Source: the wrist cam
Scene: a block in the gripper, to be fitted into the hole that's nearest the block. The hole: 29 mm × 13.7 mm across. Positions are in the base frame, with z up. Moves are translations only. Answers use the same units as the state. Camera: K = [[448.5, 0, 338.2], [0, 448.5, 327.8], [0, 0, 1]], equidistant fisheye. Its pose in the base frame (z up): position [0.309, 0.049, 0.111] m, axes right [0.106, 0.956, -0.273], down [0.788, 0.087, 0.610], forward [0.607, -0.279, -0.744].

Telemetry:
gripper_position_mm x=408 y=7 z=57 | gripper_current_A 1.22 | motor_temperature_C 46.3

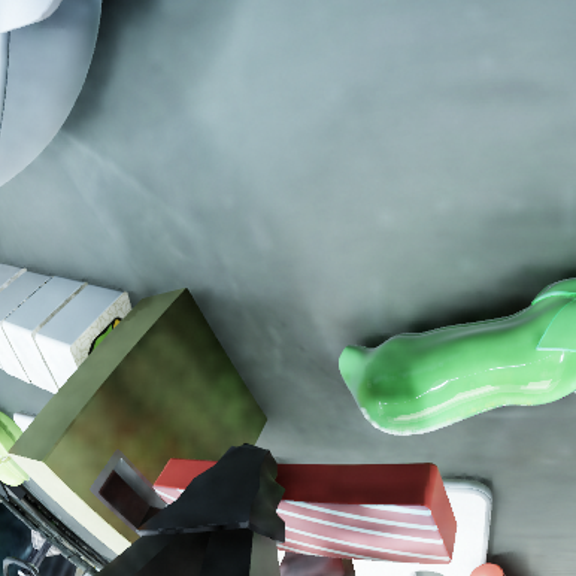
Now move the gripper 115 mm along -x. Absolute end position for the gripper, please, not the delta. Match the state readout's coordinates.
x=293 y=7 z=57

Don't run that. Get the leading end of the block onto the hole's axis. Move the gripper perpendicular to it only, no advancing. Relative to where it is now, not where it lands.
x=-2 y=0 z=6
